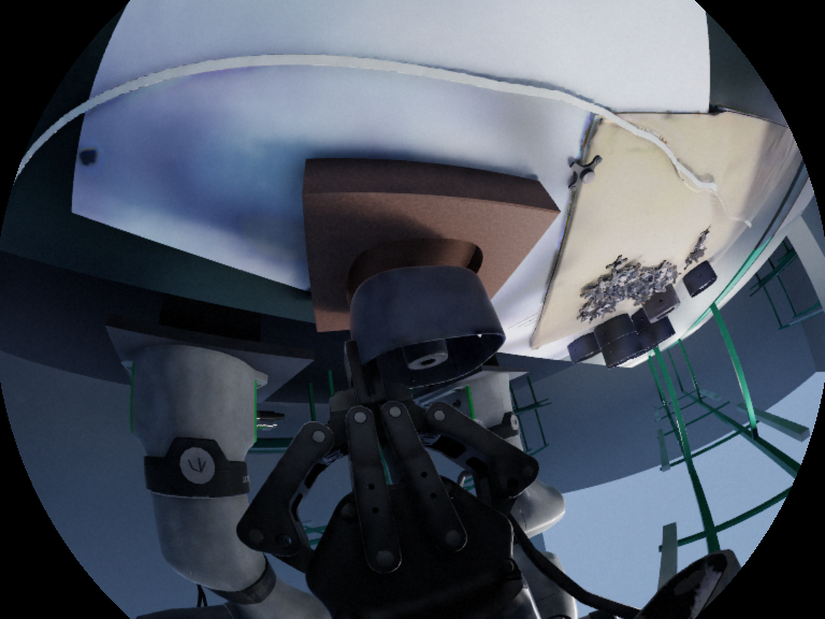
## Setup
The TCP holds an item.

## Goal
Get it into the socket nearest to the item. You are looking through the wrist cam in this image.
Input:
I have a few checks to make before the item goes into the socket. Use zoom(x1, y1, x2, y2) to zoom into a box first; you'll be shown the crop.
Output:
zoom(300, 160, 550, 410)
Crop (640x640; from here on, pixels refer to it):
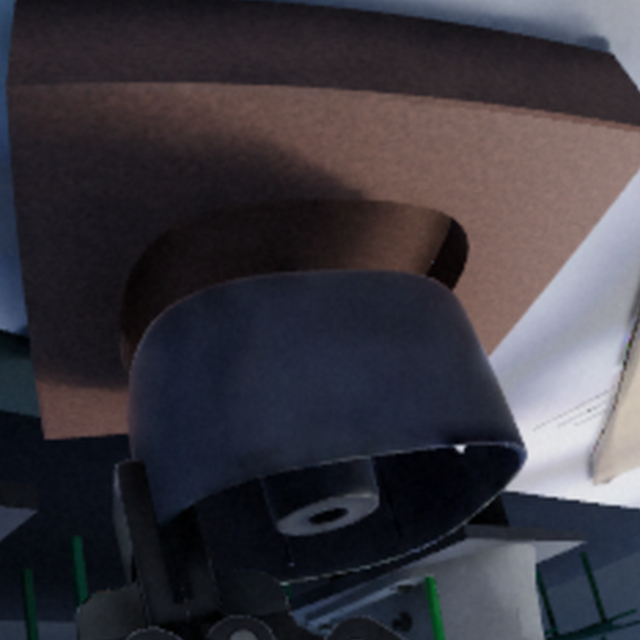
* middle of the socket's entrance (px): (291, 315)
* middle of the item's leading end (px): (287, 364)
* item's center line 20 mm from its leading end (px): (306, 436)
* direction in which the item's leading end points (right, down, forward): [-0.22, -0.85, 0.47]
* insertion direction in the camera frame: [-0.20, -0.87, 0.45]
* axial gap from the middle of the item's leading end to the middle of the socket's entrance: 13 mm
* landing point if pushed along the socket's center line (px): (276, 318)
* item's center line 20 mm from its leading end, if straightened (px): (305, 438)

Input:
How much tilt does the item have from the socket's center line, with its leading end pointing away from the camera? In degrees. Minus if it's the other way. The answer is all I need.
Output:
1

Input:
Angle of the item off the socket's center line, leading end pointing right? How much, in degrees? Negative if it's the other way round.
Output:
-1

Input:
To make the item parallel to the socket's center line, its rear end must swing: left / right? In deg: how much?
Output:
left, 1°
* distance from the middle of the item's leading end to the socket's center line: 4 mm
